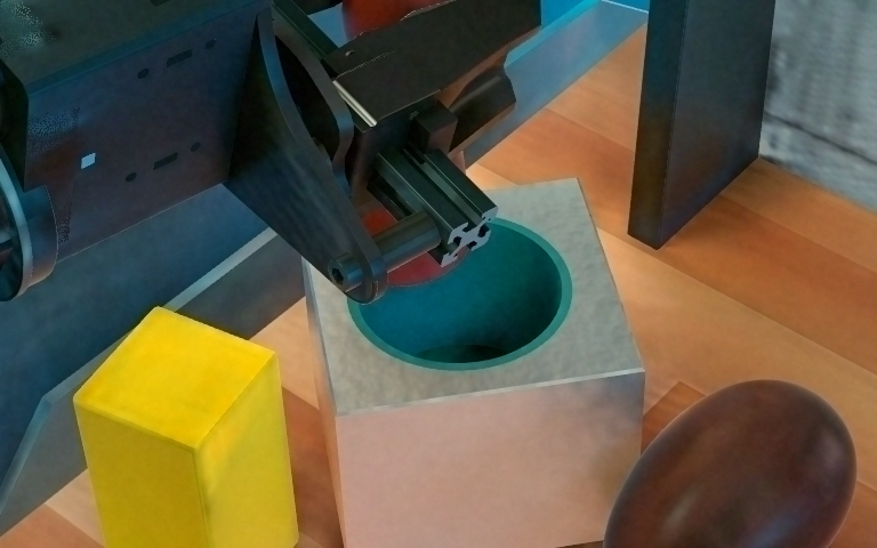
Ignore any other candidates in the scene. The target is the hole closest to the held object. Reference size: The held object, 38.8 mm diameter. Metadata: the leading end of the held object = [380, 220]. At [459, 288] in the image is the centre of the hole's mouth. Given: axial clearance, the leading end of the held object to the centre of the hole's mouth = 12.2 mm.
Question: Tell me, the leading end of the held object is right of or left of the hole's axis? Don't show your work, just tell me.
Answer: Left

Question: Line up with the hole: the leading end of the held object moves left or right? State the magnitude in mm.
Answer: 16 mm right

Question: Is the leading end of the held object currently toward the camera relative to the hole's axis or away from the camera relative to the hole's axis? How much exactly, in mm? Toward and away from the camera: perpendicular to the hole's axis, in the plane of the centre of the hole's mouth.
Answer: 9 mm away

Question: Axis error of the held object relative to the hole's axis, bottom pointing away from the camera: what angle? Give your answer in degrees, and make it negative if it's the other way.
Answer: 3

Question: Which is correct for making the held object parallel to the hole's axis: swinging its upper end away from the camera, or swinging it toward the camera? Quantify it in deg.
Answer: 3° away

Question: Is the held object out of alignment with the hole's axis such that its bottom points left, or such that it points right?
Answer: Left

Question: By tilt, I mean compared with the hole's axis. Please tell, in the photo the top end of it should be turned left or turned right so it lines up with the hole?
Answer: left
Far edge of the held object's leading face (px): [379, 156]
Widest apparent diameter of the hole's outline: 206 px
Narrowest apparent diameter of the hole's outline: 142 px
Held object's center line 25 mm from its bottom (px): [399, 132]
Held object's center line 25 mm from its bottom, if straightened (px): [374, 127]
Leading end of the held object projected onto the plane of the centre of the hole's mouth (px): [383, 263]
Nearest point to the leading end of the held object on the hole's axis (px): [458, 246]
